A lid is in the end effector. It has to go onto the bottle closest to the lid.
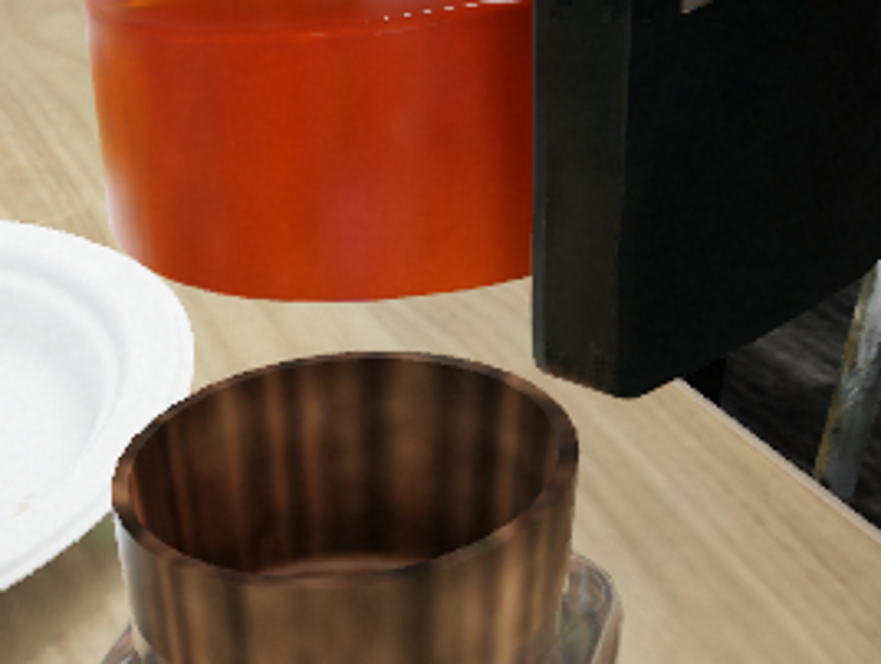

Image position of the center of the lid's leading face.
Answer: (409, 168)

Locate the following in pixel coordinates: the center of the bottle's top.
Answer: (333, 456)

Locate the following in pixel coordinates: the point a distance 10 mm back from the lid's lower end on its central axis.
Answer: (409, 18)

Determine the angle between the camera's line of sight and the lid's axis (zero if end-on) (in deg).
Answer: 70°

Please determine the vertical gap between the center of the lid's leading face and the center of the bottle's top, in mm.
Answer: 20.5 mm

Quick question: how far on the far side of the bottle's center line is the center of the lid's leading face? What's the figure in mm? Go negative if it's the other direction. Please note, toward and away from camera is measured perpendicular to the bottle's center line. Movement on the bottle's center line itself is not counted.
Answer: 5.0

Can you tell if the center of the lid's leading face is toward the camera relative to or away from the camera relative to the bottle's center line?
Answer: away

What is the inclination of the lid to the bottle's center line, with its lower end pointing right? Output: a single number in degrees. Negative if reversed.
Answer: 0

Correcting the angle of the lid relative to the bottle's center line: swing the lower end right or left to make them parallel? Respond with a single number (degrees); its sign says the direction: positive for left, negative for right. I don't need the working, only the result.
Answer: 0
